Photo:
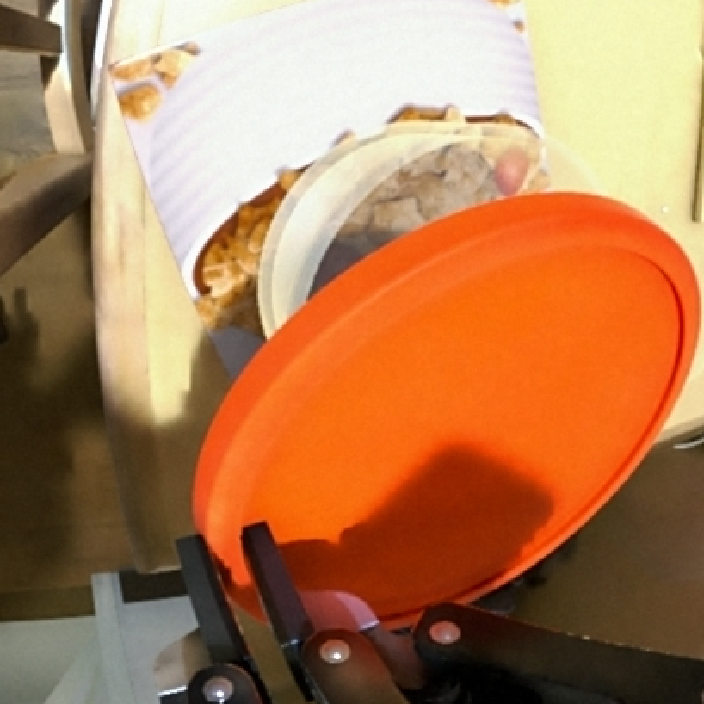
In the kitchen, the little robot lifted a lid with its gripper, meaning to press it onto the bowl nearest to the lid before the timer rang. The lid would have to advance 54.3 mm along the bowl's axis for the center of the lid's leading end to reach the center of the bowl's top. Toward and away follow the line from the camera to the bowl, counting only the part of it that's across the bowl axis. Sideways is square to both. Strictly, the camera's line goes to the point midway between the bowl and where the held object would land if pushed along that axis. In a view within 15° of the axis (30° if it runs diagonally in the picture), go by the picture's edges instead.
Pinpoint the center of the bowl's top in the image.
[483, 327]
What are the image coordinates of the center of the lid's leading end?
[479, 453]
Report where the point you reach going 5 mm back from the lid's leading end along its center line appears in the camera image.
[489, 465]
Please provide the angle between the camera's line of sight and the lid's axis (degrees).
60
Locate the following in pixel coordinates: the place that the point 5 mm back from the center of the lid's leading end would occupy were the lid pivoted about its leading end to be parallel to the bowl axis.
[489, 462]
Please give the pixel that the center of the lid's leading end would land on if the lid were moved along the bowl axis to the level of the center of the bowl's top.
[393, 371]
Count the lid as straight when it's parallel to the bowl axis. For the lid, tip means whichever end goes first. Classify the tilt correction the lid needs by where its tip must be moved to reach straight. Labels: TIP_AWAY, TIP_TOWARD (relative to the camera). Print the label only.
TIP_AWAY
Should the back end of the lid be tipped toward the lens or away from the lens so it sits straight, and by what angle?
Toward the lens, 9°
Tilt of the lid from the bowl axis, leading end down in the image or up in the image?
Up
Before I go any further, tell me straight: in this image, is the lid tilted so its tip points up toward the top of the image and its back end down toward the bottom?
Yes
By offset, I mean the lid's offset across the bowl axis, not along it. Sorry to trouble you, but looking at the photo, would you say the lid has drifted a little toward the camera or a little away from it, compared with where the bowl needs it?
toward
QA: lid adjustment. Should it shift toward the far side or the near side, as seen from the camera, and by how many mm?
Far side, 19.7 mm
